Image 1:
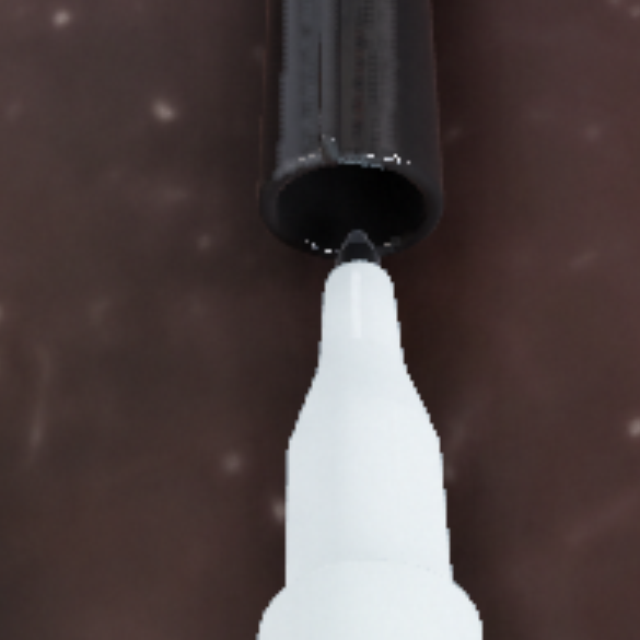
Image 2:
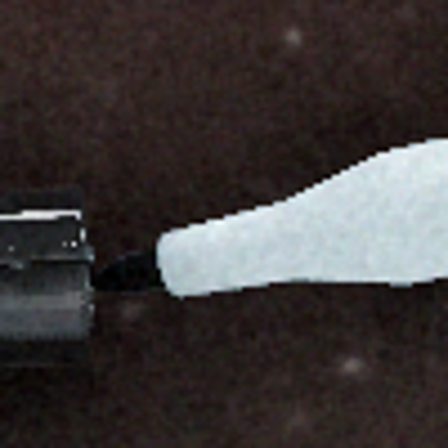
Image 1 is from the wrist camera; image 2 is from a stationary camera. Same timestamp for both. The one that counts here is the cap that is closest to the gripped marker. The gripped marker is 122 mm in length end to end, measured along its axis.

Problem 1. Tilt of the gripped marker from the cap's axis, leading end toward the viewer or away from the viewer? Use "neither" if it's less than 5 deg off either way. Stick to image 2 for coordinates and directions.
Away

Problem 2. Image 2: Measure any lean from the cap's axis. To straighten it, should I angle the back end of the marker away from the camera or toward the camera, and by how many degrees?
Away from the camera, 18 degrees

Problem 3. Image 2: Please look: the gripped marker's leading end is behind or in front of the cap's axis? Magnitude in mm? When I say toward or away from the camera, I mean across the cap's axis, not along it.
Behind, 2 mm

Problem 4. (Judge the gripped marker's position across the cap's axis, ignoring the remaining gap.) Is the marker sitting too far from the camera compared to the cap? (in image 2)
Yes
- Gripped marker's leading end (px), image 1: (356, 233)
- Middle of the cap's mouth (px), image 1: (350, 212)
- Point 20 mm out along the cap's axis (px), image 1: (354, 508)
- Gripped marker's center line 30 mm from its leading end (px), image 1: (369, 585)
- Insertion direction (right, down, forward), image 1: [-0.02, -0.90, 0.44]
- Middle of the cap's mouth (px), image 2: (88, 274)
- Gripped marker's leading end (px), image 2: (90, 282)
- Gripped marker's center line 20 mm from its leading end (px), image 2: (392, 218)
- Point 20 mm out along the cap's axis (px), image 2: (407, 255)
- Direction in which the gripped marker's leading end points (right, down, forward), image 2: [-0.92, 0.19, 0.33]
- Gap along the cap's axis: 0 mm
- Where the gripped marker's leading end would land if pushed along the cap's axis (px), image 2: (89, 282)
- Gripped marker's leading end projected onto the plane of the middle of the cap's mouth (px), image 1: (356, 232)

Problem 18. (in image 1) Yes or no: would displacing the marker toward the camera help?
Yes
